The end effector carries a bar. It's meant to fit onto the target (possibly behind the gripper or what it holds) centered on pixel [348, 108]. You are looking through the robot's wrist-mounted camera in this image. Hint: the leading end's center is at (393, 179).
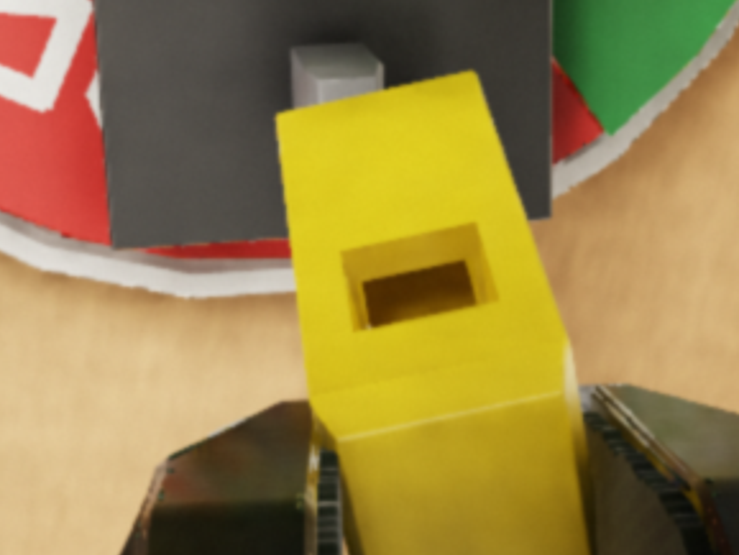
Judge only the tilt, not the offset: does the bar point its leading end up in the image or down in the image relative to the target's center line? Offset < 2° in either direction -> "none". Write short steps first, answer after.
Leading end at (393, 179)
30 mm back along its center line: (447, 416)
If it were straight, that would be at (483, 304)
The difference has a component of 115.5 px down in the image
At about 16.89 px/mm, that's 115.5 / 16.89 = 6.8 mm
Its back end leans asin(6.8 / 30) = 13° that way, so its leading end points up in the image
=> Up
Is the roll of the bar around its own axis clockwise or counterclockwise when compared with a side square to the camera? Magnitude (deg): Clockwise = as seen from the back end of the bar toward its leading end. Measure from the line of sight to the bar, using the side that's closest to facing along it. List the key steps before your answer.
Across its leading end, its midline runs from (295, 200) to (491, 158)
Square to the camera, that would run from (296, 202) to (491, 156)
So it's rolled about 1° clockwise
=> Clockwise, 1°
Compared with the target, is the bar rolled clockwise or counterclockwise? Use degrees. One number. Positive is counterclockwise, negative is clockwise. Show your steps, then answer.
Across its leading end, its midline runs from (295, 200) to (491, 158)
Matched to the target, that would run from (293, 184) to (492, 175)
So it's rolled about 11° counterclockwise
=> 11
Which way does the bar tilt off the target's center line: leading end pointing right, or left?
Right
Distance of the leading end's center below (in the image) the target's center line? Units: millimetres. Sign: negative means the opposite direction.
0.5
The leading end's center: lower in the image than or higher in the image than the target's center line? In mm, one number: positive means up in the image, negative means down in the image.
-0.5
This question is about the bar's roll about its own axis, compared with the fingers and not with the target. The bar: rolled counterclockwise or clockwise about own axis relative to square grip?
Counterclockwise
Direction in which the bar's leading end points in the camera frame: [-0.06, -0.51, 0.86]
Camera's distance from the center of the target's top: 15.8 cm
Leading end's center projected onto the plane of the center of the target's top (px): (346, 113)
